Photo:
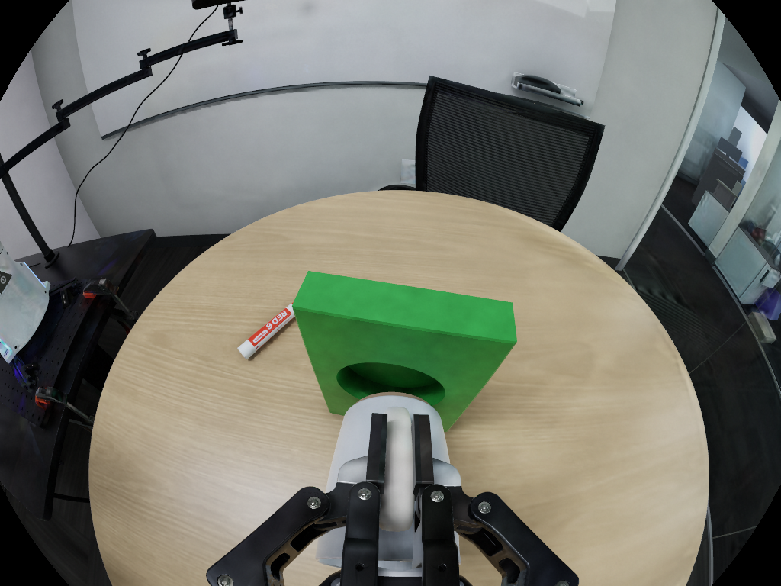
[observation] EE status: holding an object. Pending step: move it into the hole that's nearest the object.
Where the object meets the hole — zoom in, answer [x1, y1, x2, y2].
[230, 296, 520, 586]
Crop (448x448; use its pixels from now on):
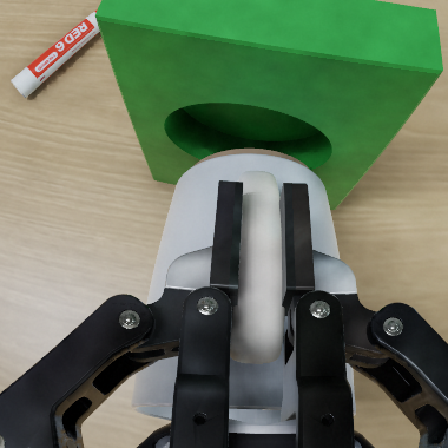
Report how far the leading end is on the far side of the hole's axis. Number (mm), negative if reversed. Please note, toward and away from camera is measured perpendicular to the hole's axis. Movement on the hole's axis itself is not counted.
30.9
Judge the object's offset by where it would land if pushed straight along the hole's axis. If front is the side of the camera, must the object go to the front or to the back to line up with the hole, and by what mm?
To the front, 30.9 mm.
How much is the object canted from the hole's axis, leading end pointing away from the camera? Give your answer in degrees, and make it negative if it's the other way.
17
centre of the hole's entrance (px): [247, 144]
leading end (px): [250, 187]
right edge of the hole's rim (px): [330, 156]
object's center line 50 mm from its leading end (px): [248, 271]
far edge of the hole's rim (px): [243, 172]
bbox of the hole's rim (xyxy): [164, 102, 332, 174]
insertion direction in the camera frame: [0.16, -0.74, 0.66]
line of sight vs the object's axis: 56°
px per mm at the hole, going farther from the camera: 0.8
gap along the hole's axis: 12.2 mm
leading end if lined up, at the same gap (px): [243, 167]
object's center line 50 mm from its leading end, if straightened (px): [235, 277]
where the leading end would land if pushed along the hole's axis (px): [254, 167]
